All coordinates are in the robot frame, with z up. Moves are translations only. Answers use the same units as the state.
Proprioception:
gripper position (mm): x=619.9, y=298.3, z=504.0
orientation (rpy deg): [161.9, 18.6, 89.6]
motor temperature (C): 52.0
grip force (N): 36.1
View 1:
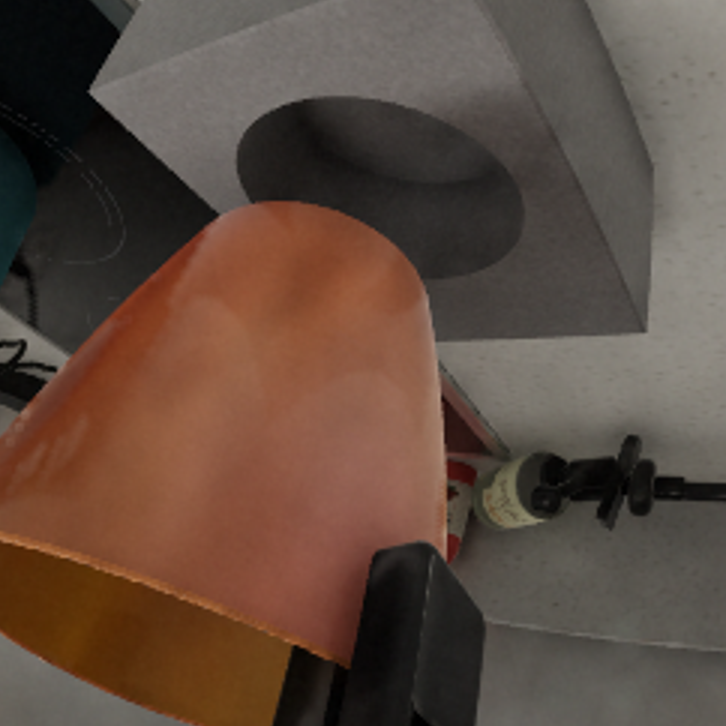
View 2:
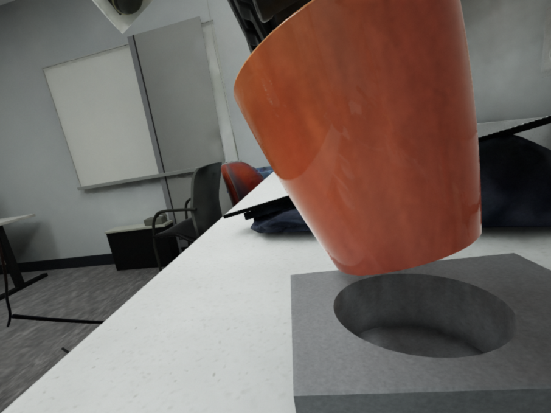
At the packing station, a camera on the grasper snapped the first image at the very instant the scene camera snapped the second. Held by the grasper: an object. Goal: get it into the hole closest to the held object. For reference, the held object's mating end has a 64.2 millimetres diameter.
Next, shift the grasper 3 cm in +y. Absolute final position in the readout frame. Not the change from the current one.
x=619.9, y=328.3, z=504.0

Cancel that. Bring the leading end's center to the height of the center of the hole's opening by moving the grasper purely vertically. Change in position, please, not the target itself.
x=0.0, y=0.0, z=-27.5
